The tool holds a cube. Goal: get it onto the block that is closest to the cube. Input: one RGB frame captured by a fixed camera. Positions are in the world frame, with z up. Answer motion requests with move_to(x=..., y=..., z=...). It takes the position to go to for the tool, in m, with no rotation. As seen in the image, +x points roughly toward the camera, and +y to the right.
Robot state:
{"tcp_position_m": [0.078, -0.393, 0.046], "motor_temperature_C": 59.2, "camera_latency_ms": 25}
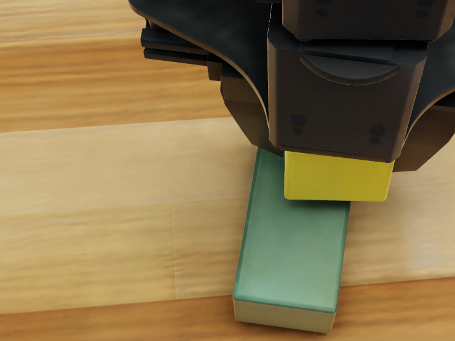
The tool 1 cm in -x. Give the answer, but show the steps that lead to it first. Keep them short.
Now at [0.078, -0.393, 0.046]
Move by [-0.010, 0.000, 0.000]
x: 0.078 - 0.010 = 0.068
y: -0.393 + 0.000 = -0.393
z: 0.046 + 0.000 = 0.046
Answer: move_to(x=0.068, y=-0.393, z=0.046)

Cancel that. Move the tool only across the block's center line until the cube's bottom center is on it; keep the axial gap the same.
move_to(x=0.092, y=-0.401, z=0.046)
